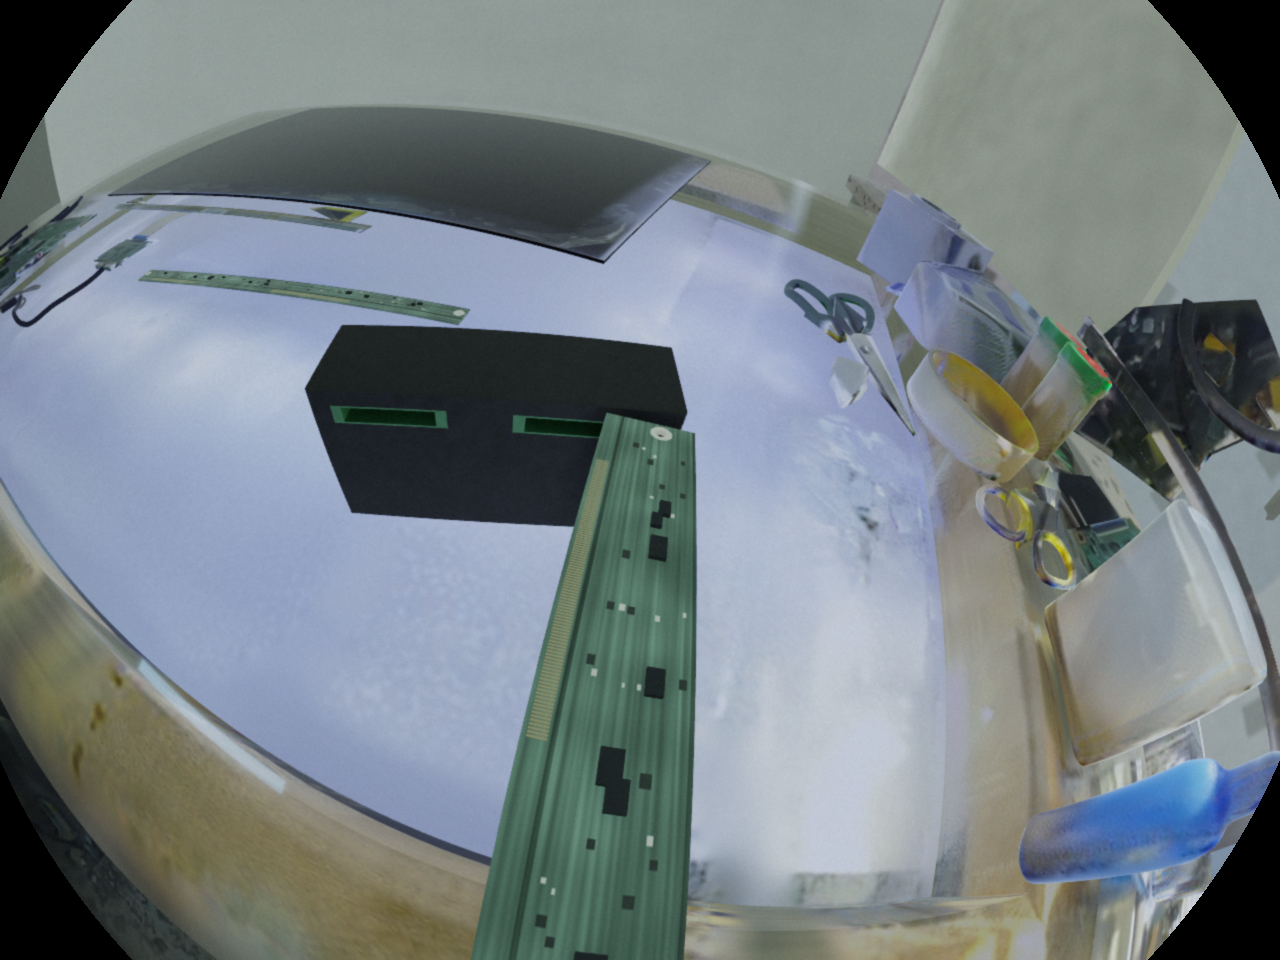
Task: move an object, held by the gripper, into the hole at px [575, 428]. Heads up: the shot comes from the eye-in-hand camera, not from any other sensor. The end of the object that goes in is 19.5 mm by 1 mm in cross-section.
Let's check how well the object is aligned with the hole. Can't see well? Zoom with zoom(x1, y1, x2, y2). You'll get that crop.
zoom(350, 320, 800, 770)
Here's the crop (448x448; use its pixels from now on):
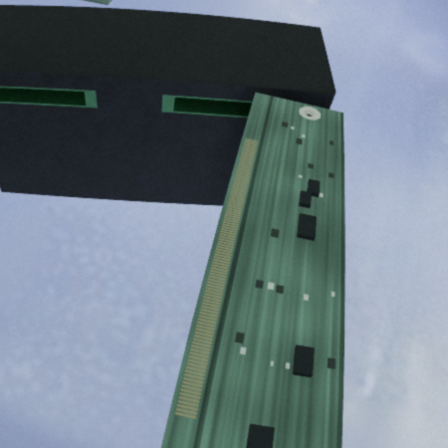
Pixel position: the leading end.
[299, 104]
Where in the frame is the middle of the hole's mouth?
[224, 107]
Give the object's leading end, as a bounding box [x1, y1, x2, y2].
[254, 92, 343, 116]
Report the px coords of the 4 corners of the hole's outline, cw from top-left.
[174, 97], [276, 104], [272, 118], [173, 111]
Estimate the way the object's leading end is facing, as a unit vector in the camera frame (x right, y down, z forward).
[0.08, -0.60, 0.80]
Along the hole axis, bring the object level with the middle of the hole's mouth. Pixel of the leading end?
[297, 92]
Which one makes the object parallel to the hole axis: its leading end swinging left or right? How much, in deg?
10° left
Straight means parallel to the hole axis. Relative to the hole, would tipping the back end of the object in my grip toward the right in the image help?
Yes
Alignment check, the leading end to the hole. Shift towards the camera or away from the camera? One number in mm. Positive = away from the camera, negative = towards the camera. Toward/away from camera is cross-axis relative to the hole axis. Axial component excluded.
2.8
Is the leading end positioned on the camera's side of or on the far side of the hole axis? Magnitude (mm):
2.8 mm to the camera's side
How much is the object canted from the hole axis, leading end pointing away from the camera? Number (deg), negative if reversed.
15
